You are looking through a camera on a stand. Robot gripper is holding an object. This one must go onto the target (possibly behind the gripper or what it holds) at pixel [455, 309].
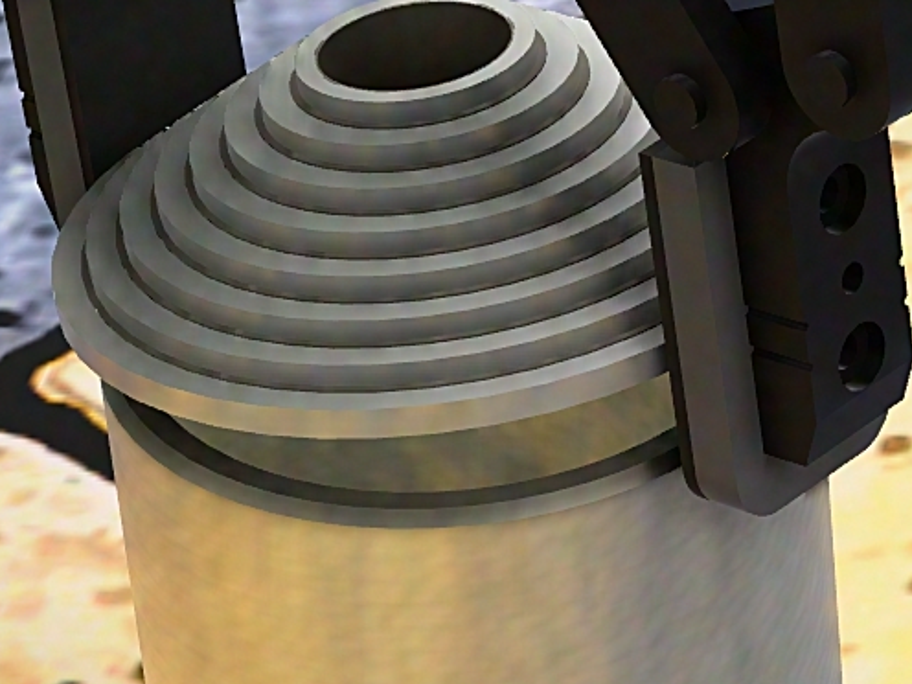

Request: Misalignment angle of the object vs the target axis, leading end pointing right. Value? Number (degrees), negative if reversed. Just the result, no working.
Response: 3

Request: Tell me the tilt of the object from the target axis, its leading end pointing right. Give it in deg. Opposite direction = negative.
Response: 3

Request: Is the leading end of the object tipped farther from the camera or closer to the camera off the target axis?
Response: closer

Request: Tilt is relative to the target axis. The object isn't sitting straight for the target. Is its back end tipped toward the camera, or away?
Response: Away
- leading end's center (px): (446, 243)
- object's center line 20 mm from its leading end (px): (415, 55)
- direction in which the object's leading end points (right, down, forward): [0.15, 0.84, 0.52]
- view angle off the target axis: 57 degrees
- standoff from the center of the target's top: 7 mm
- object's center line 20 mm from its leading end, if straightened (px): (426, 62)
